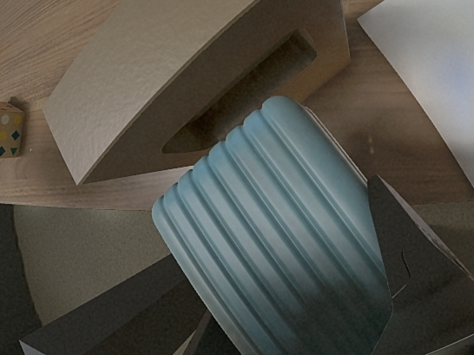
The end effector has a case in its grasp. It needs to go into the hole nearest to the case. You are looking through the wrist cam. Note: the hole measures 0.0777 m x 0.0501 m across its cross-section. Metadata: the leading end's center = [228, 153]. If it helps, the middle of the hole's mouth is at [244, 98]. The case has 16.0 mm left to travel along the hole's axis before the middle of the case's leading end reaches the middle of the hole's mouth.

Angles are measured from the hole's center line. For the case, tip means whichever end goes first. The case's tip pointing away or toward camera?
away

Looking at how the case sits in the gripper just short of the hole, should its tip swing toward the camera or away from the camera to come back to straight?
Its tip should swing 8° toward the camera.

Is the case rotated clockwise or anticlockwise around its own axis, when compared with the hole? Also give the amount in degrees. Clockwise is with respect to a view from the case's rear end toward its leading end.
Clockwise, 1 deg

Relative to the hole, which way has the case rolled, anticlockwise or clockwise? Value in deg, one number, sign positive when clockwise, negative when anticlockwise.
1

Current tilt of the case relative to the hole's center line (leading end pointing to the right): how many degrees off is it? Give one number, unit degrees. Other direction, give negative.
1

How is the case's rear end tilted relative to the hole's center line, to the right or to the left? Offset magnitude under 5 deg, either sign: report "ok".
ok

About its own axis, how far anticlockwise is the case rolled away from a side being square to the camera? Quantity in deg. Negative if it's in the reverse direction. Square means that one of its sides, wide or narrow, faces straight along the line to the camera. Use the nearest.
19

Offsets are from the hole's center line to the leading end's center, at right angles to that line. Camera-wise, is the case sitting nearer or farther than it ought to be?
nearer

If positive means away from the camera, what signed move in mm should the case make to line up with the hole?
+2 mm

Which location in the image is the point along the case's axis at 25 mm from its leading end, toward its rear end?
[262, 202]

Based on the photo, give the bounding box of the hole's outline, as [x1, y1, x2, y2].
[153, 20, 320, 155]

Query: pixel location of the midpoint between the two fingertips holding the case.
[294, 245]

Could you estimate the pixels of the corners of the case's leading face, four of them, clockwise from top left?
[152, 199], [270, 91], [298, 112], [201, 196]

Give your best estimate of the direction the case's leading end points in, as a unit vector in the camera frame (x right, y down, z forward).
[-0.58, -0.78, 0.23]

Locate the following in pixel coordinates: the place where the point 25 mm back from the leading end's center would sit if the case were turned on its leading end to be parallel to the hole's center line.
[264, 201]

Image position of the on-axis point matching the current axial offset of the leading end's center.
[266, 126]

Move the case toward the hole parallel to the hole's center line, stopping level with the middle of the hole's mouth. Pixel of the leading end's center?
[207, 124]
